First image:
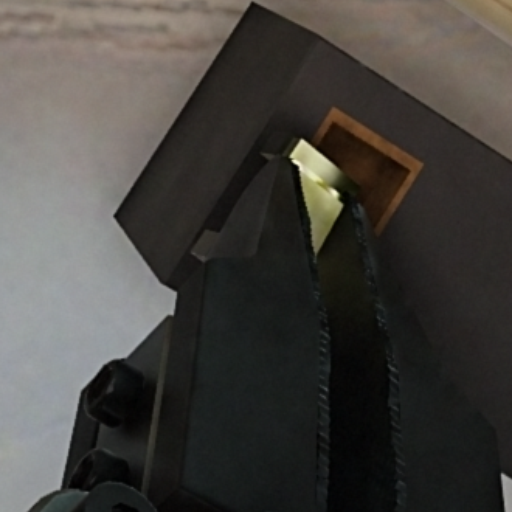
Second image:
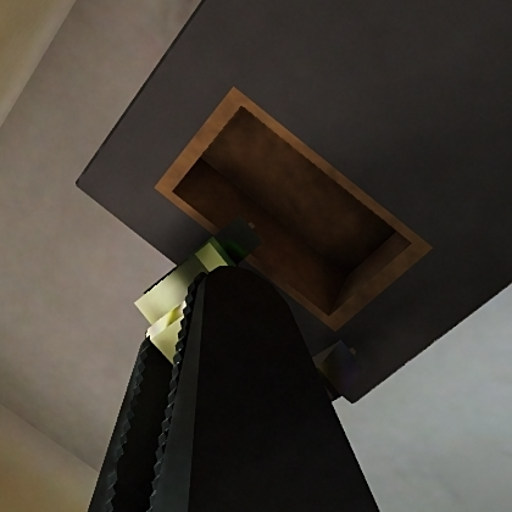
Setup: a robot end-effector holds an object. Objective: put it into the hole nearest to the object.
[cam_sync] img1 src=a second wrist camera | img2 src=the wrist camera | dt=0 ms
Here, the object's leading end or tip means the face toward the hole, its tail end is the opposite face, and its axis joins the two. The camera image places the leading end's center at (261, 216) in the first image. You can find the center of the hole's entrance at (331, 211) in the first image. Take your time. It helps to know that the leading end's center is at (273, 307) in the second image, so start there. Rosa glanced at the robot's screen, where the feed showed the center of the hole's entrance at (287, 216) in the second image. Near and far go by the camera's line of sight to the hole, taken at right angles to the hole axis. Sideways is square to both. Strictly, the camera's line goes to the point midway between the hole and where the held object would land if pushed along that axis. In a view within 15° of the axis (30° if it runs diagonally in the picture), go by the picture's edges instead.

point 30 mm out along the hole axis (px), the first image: (429, 291)
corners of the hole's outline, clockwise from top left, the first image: (332, 121), (411, 170), (330, 299), (249, 252)
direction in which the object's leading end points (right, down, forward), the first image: [-0.42, 0.00, 0.91]
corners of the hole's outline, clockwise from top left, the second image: (241, 105), (412, 243), (328, 316), (171, 191)
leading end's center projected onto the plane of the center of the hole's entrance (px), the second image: (279, 297)
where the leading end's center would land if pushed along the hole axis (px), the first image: (257, 212)

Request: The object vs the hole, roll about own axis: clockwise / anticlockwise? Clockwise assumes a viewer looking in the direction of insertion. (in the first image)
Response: clockwise

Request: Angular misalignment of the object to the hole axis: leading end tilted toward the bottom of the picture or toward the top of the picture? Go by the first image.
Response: down

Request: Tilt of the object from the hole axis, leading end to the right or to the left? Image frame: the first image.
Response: left

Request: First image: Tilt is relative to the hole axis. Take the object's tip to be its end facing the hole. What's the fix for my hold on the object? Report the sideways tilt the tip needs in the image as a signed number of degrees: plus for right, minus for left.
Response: 7°

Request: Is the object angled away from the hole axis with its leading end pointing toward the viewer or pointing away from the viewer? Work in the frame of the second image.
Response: away

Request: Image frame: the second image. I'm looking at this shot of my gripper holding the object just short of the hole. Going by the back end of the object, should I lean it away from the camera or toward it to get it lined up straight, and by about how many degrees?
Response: Away from the camera, 3°
